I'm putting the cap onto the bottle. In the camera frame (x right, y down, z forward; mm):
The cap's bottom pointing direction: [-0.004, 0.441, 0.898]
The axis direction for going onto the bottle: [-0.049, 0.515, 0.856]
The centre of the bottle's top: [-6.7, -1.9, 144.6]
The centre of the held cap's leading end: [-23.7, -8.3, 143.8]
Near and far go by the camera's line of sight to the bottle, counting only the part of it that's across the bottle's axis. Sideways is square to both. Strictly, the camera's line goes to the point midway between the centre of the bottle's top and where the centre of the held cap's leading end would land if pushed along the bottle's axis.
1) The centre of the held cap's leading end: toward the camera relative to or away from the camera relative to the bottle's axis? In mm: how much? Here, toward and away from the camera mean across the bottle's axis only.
Away, 7 mm
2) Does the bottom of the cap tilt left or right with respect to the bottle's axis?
Right
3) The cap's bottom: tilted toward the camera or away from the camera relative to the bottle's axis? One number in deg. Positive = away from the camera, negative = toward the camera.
4.6
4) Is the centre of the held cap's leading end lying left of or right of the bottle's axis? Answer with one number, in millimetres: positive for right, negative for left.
-16
